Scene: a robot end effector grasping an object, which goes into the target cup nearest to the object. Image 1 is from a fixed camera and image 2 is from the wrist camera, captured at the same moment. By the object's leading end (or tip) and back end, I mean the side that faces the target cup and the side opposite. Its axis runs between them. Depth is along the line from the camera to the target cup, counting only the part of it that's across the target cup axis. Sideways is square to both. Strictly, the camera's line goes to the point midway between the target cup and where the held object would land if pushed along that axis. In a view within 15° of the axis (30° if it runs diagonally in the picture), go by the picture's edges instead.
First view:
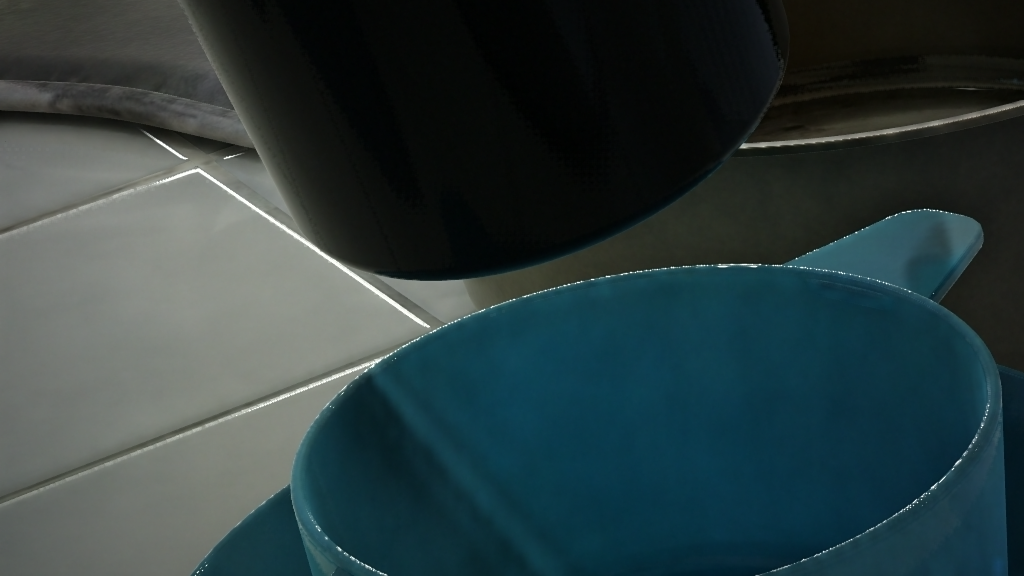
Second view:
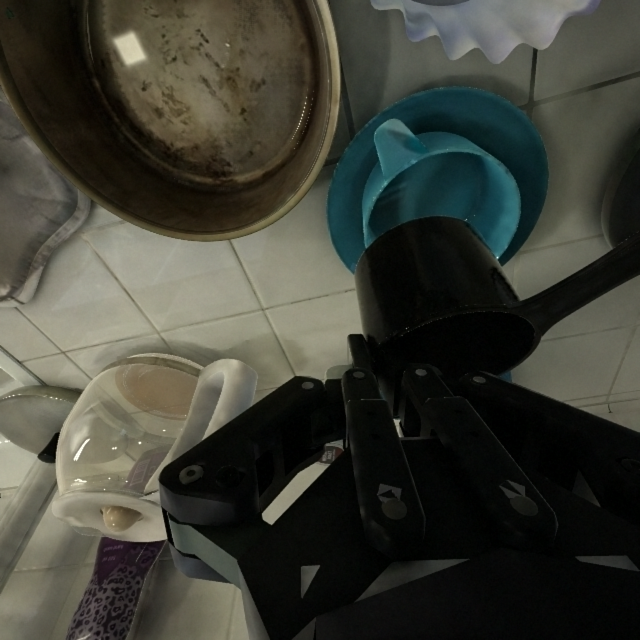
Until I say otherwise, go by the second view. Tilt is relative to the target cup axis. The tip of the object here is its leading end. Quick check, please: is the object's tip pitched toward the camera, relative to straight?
Yes

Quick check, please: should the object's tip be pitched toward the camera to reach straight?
No

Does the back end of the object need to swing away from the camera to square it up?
No

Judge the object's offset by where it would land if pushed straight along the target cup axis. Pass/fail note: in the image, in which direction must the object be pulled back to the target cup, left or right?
Right

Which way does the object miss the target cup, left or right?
left
